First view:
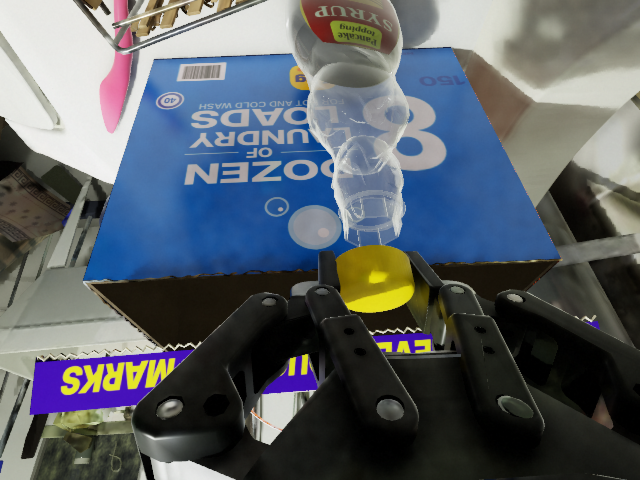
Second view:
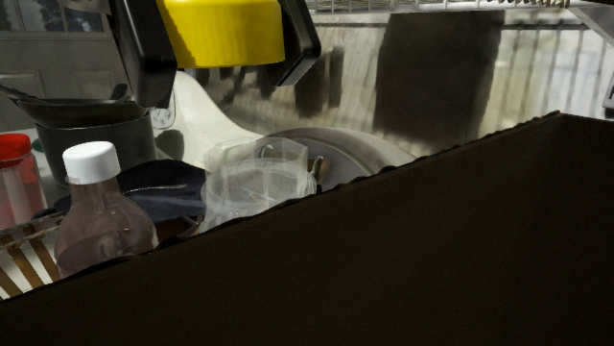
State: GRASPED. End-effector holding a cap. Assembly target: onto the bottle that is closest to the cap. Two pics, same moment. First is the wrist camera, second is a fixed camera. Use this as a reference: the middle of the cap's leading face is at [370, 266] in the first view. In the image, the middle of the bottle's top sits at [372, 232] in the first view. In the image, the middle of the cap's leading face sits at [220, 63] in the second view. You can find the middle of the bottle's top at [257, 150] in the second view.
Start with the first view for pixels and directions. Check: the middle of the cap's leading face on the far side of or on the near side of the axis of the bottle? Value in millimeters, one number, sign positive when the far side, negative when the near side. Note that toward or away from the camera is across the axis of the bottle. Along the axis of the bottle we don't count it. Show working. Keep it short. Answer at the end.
The first view: leading end at [370, 266], bottle at [372, 232]
The second view: leading end at [220, 63], bottle at [257, 150]
Let g be the gap along the axis, d the offset away from the first view's camera, and s the offset to the right in the first view
s ≈ -3.7 mm
In the first view it looks 14.9 mm out along the axis: 0.83 g + 0.55 d + 0.01 s = 14.9
In the second view it looks 24.4 mm out along the axis: 0.95 g - 0.25 d + 0.21 s = 24.4
Solving: g = 24.1 mm, d = -9.2 mm
Final answer: -9.2
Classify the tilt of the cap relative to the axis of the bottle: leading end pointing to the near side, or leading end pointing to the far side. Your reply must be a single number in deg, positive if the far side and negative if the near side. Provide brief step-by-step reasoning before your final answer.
If it were straight, the cap would be seen about 62° from end-on
It's seen about 58° from end-on
Its rear end leans 62 - 58 = 4° to the near side, so its leading end points to the far side
Final answer: 4
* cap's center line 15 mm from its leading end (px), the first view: [374, 295]
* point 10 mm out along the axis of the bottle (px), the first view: [375, 249]
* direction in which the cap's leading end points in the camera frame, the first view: [-0.04, -0.80, 0.60]
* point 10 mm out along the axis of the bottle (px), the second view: [255, 117]
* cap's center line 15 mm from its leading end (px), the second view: [213, 3]
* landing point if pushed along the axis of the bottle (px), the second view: [227, 146]
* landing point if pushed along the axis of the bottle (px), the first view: [363, 223]
